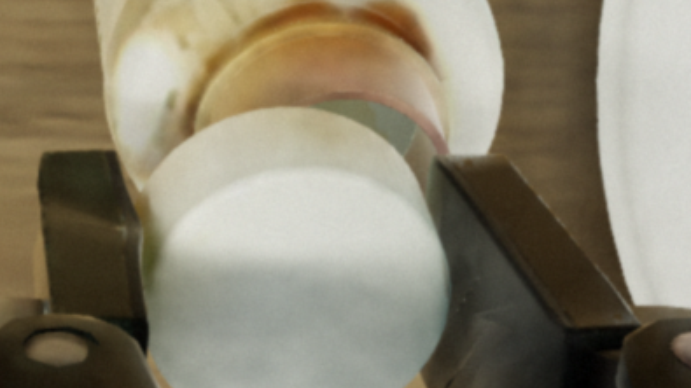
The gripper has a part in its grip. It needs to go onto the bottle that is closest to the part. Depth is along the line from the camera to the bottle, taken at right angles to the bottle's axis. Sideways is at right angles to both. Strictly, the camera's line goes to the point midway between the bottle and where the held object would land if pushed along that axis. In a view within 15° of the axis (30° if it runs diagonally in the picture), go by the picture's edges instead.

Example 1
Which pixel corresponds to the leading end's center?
(275, 239)

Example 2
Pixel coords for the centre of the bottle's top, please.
(340, 192)

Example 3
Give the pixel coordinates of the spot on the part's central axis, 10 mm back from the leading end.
(295, 298)

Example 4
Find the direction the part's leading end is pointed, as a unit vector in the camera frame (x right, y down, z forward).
[-0.01, -0.42, 0.91]

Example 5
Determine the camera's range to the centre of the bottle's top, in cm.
18.3 cm

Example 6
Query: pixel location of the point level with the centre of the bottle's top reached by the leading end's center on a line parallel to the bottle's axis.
(255, 171)

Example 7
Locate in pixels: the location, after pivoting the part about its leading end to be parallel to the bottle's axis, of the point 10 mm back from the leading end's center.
(292, 297)

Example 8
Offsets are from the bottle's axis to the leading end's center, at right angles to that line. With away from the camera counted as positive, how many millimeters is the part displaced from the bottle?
-5.0 mm

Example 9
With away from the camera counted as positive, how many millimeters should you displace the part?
5.0 mm

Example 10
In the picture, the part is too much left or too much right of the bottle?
Too much left
